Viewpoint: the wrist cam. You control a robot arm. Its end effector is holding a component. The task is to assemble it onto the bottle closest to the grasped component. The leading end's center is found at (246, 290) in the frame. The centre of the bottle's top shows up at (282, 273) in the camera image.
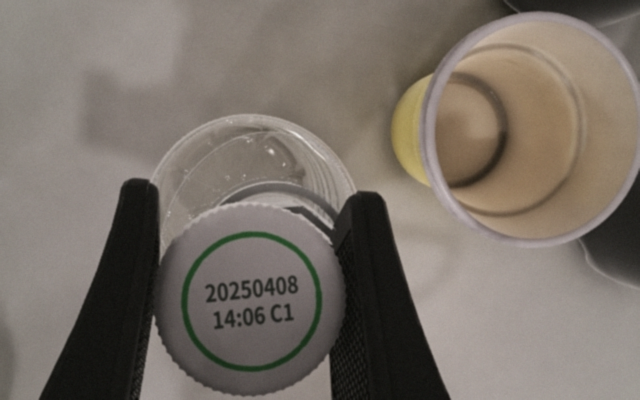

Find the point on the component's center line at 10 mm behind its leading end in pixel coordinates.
(250, 298)
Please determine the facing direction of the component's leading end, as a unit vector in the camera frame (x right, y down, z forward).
[-0.17, -0.01, 0.99]
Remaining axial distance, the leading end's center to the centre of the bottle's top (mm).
Can't tell exactly from nearly end-on: roughly 0 to 12 mm. A side view would settle it.
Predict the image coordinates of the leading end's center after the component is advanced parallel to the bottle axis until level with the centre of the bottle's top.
(245, 286)
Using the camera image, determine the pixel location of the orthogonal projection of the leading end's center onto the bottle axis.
(284, 277)
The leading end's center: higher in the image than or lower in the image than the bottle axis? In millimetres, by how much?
2.1 mm lower
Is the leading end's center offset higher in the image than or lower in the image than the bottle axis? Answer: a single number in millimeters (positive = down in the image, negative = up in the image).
2.1
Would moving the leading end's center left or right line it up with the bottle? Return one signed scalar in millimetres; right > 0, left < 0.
6.7
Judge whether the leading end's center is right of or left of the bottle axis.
Left
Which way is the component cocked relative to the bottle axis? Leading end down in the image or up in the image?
Down
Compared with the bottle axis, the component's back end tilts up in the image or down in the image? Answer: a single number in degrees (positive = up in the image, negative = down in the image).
4.9
